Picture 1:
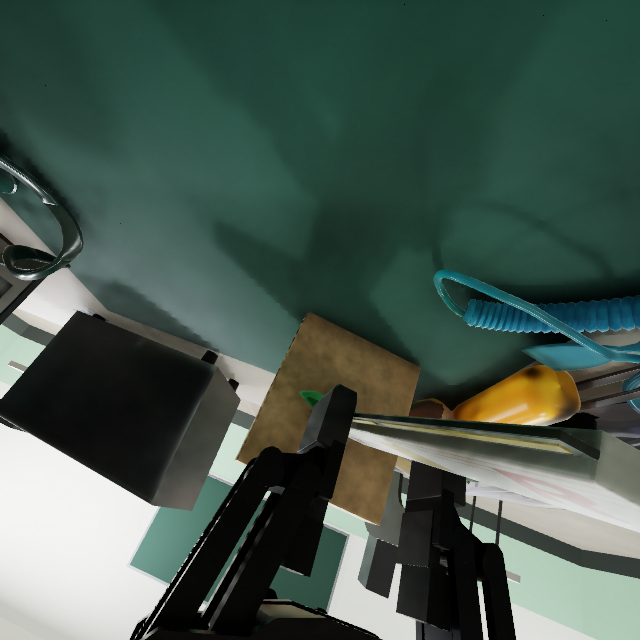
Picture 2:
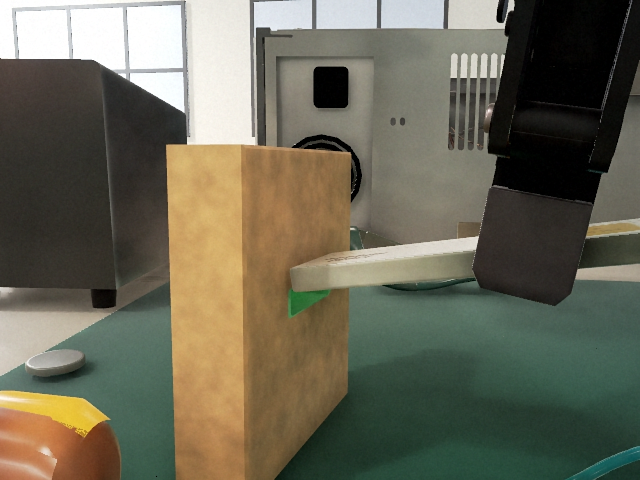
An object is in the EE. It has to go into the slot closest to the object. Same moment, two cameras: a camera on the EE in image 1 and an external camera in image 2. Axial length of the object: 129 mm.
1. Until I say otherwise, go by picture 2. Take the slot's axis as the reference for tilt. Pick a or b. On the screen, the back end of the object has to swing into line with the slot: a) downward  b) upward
a
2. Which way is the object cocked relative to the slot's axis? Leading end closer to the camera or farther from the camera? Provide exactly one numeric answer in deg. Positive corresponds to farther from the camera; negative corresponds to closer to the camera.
4
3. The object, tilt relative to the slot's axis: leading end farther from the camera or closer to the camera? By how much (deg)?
4° farther
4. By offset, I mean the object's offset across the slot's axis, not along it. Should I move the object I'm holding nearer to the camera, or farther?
I should move it farther.
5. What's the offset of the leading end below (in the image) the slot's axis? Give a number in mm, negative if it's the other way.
-5
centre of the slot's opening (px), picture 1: [331, 407]
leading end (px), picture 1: [338, 425]
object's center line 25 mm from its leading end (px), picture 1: [356, 428]
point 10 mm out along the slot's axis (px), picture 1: [338, 403]
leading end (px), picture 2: [316, 269]
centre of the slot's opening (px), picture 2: [314, 290]
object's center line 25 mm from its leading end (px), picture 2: [408, 260]
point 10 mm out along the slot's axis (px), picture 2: [349, 293]
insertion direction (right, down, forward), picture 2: [-0.93, -0.06, 0.36]
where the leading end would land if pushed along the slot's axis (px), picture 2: [307, 269]
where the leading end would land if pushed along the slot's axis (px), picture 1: [336, 425]
